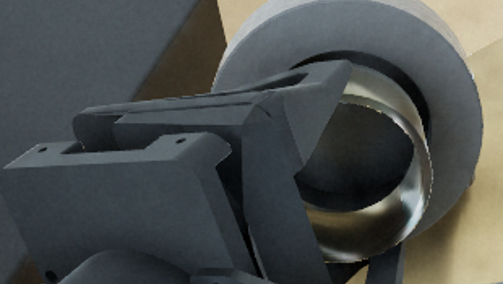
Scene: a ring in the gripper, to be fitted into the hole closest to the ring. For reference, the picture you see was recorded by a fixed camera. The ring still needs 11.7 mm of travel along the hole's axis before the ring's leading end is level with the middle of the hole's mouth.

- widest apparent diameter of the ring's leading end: 173 px
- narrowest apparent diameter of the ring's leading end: 158 px
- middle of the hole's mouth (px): (345, 133)
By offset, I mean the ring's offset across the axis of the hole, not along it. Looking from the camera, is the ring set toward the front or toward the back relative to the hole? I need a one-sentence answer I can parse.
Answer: It is set toward the front.
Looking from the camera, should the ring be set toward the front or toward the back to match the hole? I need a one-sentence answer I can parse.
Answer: It should be set toward the back.
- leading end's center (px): (338, 143)
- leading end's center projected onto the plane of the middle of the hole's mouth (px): (338, 129)
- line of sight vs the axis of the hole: 23°
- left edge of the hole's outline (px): (258, 131)
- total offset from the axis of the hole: 0.003 m
